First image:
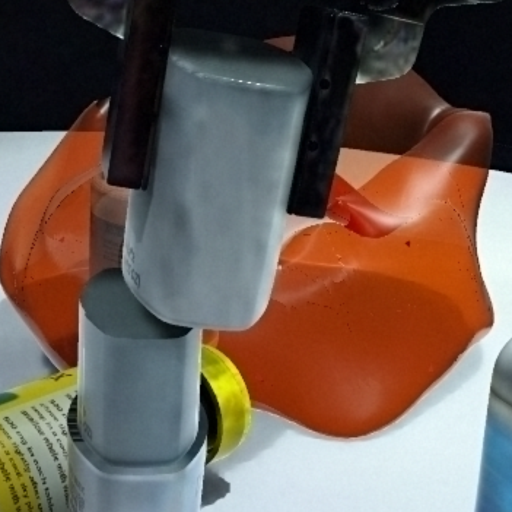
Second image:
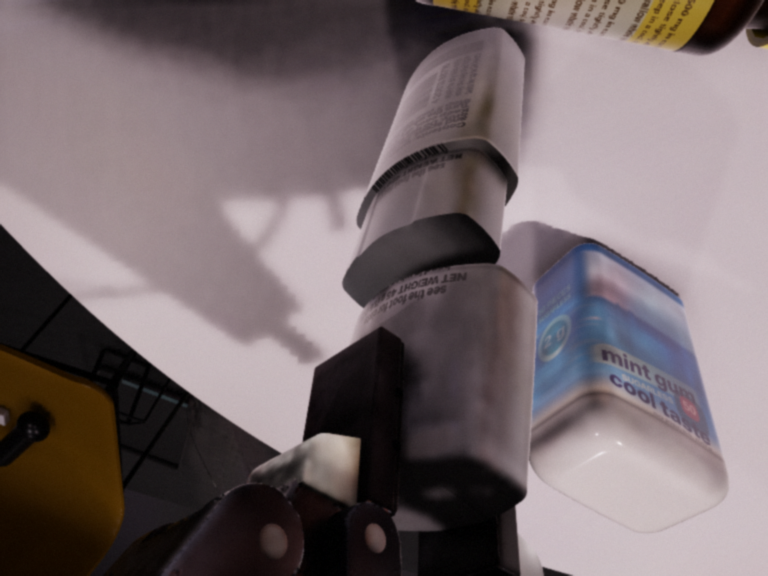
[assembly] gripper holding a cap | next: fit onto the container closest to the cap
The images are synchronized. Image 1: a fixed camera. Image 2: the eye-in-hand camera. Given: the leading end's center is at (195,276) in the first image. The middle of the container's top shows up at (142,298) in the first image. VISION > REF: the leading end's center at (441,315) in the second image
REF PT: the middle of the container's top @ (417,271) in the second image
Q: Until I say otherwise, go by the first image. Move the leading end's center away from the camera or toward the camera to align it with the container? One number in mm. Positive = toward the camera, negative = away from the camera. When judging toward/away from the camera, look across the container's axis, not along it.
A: 0.3
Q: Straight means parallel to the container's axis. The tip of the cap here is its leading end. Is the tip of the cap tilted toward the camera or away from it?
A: away
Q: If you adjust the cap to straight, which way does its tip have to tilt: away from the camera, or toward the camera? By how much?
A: Toward the camera, 4 degrees
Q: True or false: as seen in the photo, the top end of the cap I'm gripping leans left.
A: False
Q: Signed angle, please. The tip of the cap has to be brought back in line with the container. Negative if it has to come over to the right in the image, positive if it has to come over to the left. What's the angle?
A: -5°
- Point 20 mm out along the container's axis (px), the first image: (146,204)
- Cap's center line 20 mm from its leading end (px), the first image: (211,184)
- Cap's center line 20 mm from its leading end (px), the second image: (429,387)
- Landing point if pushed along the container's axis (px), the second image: (443,300)
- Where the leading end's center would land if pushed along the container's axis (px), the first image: (194,301)
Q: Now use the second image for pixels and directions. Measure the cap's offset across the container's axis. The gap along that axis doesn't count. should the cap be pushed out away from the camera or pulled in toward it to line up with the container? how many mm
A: pulled in toward the camera, 7.6 mm
